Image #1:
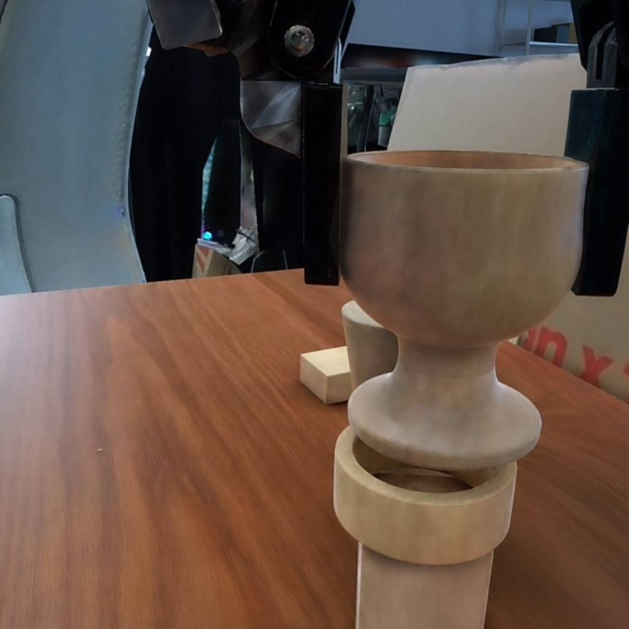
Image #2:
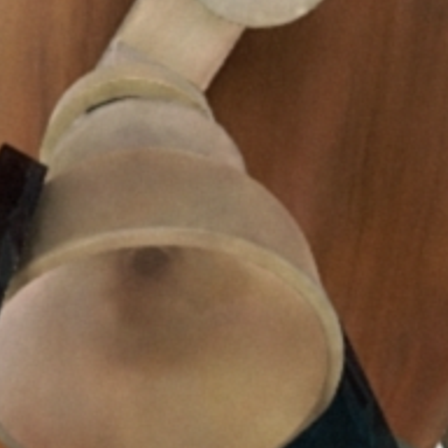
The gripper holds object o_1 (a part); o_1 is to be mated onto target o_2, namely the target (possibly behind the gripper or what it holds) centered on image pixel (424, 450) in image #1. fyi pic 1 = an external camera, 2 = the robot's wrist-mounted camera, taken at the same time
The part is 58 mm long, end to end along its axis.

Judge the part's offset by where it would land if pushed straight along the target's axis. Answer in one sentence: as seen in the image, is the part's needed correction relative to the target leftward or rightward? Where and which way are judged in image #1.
Its needed correction is leftward.

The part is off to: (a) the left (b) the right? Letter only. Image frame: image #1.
b

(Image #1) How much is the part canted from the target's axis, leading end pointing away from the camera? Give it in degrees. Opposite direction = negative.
0

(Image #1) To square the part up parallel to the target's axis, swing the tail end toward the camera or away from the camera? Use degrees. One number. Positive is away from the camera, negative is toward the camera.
0

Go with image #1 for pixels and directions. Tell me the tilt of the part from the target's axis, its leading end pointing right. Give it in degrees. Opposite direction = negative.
+1

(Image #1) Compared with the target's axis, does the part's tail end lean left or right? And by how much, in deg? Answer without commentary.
left, 1°
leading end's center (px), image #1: (441, 423)
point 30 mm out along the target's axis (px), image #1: (433, 326)
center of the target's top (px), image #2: (132, 169)
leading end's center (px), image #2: (145, 191)
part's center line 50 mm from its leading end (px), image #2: (152, 352)
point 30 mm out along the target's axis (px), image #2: (132, 240)
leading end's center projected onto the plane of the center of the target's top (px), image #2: (144, 176)
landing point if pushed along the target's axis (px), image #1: (438, 451)
